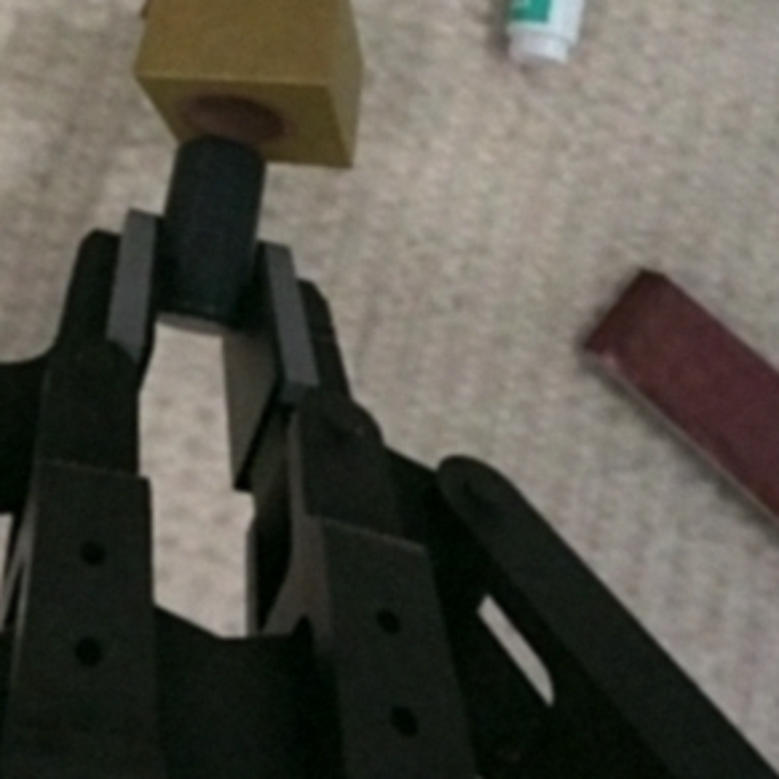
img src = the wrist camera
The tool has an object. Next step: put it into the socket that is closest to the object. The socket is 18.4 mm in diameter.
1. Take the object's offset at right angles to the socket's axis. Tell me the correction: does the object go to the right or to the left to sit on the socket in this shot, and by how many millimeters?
To the right, 1.2 millimeters

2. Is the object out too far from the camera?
Yes

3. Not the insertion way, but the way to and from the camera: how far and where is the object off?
9.0 mm too far from the camera

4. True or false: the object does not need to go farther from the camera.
True
